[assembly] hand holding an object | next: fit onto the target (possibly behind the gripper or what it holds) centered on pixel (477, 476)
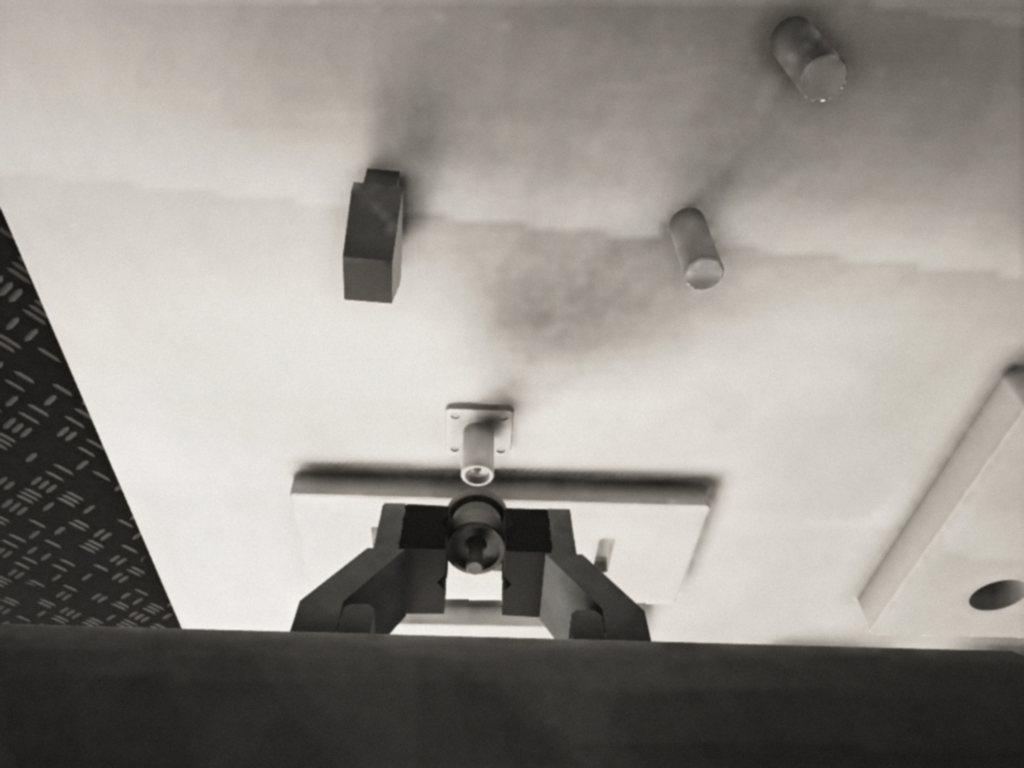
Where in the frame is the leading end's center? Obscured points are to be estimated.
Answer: (477, 514)
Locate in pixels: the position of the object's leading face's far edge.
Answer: (476, 541)
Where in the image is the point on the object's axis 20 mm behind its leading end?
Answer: (475, 562)
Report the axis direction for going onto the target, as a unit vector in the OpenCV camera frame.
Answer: [-0.01, -0.67, 0.74]
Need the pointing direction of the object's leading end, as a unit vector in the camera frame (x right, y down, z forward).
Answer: [-0.02, -0.35, 0.94]
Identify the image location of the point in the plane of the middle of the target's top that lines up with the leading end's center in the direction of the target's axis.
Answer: (478, 472)
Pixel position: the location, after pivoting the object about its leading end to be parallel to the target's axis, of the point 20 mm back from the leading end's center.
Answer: (474, 587)
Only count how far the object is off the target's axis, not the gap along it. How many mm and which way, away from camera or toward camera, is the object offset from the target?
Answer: 2 mm toward the camera.
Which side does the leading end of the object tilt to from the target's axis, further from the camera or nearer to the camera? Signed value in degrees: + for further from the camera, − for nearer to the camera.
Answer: 22
